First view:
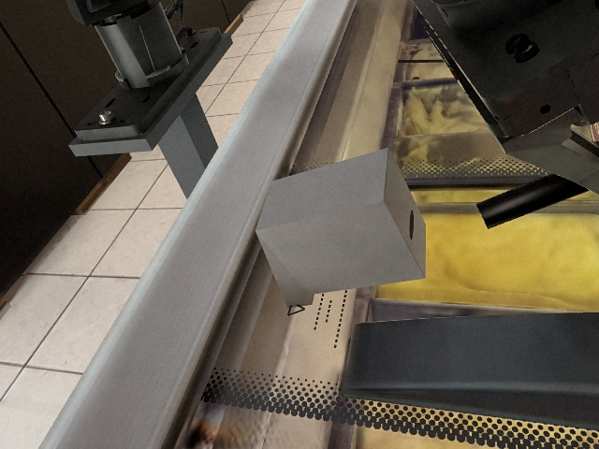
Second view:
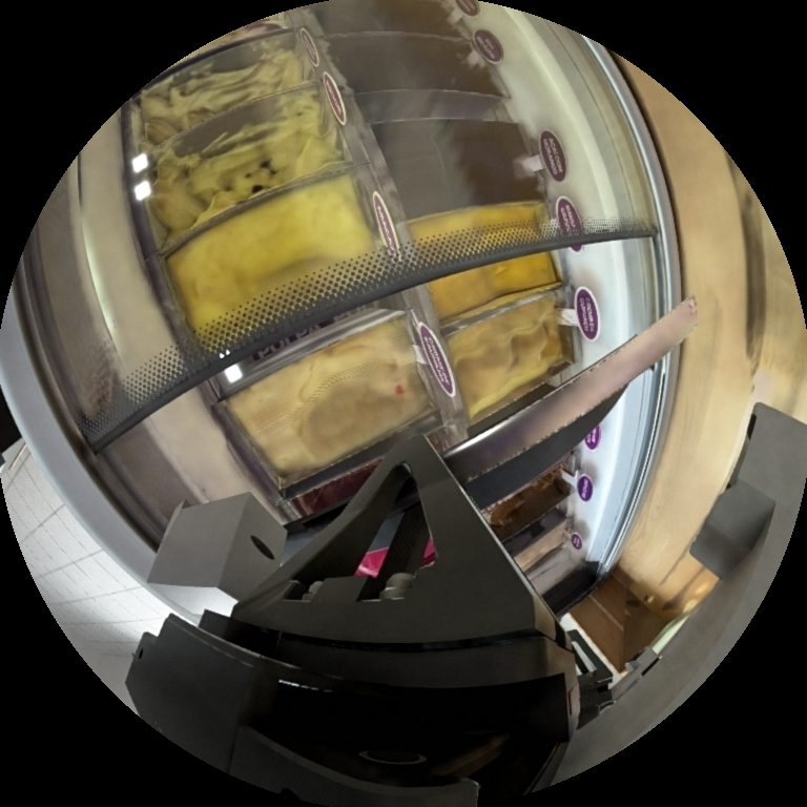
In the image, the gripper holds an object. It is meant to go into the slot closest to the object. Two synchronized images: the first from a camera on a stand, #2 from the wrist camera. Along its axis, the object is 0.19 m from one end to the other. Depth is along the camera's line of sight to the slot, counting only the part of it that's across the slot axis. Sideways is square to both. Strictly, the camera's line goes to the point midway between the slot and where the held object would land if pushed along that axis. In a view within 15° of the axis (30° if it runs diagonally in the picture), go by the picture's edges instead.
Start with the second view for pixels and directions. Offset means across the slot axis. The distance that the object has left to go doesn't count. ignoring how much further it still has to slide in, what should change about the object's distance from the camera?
make it closer
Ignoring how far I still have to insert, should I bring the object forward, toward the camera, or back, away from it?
I should bring it forward.
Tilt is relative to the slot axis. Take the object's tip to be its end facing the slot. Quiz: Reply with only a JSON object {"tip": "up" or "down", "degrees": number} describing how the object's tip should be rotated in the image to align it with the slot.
{"tip": "up", "degrees": 7}
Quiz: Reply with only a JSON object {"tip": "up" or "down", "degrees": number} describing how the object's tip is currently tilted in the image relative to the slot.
{"tip": "down", "degrees": 7}
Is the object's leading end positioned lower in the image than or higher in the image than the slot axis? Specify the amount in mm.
2.8 mm higher
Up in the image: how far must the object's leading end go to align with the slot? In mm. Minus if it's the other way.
-2.8
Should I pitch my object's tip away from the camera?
No.
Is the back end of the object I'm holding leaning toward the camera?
Yes.
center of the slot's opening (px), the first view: (411, 224)
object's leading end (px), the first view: (481, 216)
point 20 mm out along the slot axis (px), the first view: (457, 215)
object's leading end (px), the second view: (314, 532)
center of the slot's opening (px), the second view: (263, 548)
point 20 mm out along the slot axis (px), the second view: (297, 542)
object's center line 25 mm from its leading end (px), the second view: (360, 514)
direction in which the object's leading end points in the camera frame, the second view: [-0.84, 0.49, 0.21]
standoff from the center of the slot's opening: 29.1 mm
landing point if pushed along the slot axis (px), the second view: (264, 542)
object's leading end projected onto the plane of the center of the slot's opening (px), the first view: (414, 229)
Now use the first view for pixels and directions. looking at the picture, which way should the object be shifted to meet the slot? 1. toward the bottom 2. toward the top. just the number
2
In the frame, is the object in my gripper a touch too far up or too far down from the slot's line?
down
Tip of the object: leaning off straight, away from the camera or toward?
Toward
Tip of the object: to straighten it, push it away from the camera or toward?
Away
